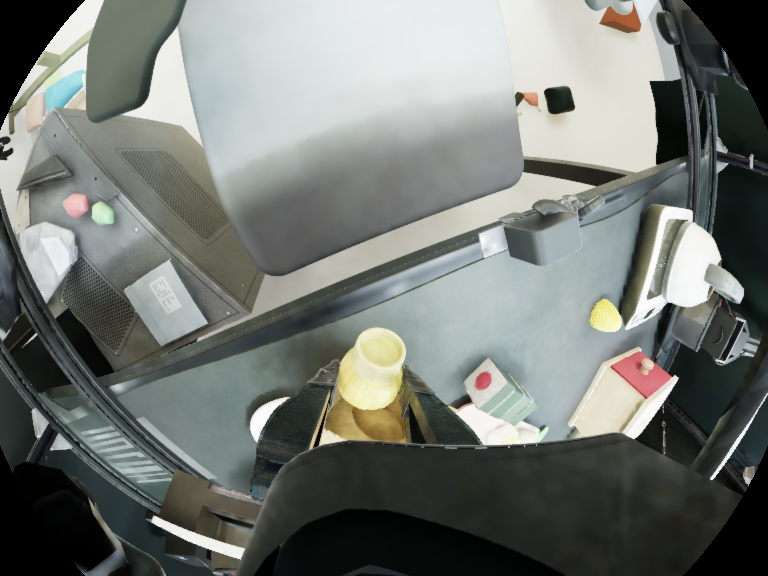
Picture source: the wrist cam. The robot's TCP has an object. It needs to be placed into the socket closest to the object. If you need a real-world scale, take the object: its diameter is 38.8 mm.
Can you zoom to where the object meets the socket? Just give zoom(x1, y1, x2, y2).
zoom(290, 310, 460, 480)
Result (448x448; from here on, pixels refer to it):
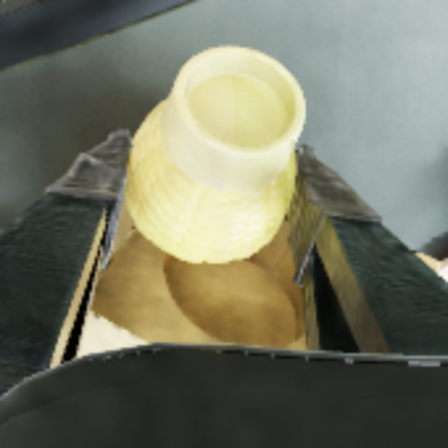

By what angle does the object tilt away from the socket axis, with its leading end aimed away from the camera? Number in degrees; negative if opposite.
+9

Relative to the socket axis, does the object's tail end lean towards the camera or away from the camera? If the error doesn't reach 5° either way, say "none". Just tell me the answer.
towards

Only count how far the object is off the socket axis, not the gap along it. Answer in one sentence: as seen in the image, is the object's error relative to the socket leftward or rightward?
Its error is leftward.

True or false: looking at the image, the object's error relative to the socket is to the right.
False

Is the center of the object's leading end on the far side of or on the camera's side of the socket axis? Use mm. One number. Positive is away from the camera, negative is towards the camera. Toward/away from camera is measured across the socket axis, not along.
+8.3

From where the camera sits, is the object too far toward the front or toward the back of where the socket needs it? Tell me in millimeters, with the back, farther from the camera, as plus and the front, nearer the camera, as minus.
+8.3 mm
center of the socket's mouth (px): (247, 273)
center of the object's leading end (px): (203, 191)
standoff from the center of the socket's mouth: 11.0 mm
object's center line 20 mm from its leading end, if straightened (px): (225, 137)
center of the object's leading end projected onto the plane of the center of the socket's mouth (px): (192, 216)
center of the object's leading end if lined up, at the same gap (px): (261, 249)
